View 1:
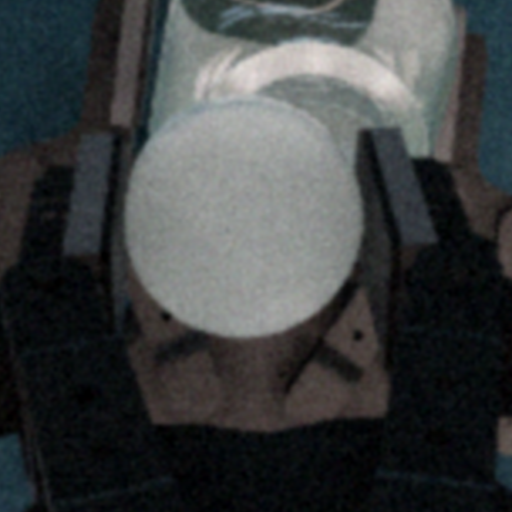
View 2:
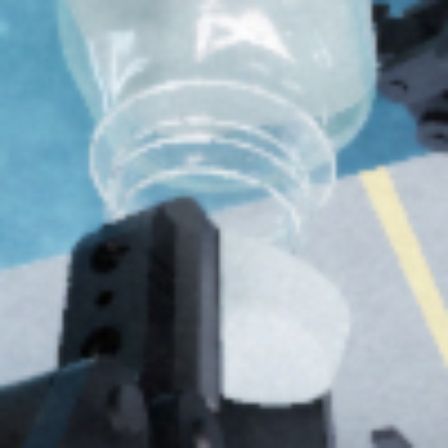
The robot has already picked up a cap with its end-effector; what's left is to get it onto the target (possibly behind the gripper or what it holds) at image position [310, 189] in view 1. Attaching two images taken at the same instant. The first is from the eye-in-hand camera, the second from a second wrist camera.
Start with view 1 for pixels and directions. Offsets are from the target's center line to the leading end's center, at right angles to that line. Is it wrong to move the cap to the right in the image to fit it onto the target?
No

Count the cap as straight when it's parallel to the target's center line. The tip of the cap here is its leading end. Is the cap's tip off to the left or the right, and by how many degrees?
The left, 3.4°

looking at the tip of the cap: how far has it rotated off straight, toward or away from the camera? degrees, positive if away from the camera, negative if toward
+15.0°

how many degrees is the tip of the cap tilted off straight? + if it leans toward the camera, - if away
-15.0°

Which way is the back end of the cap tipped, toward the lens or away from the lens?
Toward the lens
